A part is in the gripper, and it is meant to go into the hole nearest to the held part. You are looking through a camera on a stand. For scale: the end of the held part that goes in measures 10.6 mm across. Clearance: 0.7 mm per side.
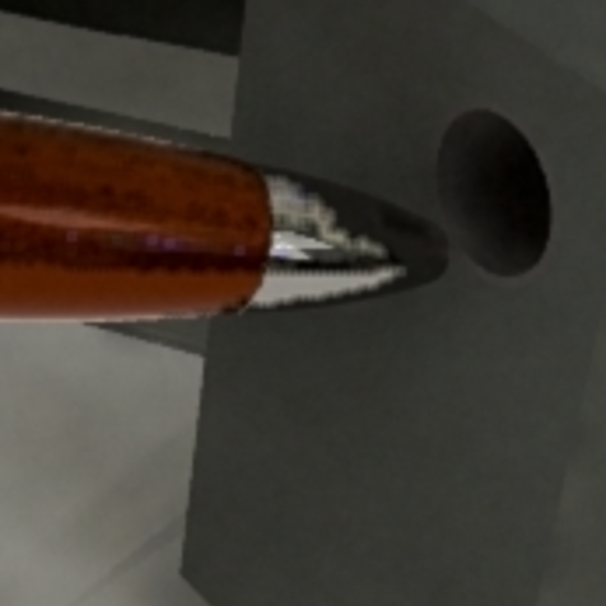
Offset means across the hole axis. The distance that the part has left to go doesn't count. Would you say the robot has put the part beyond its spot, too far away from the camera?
Yes
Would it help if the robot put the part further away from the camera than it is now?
No
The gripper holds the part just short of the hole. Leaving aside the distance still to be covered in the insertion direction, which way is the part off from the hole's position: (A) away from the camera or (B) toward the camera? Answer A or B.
A
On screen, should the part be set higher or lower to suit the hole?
higher
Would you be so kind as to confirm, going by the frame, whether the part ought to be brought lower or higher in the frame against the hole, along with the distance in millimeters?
Higher, 2.8 mm
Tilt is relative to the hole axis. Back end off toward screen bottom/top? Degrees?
Toward screen top, 20°
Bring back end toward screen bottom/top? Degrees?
Toward screen bottom, 20°
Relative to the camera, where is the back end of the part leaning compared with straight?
Away from the camera
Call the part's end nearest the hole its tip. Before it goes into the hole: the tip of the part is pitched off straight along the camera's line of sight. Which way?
Toward the lens
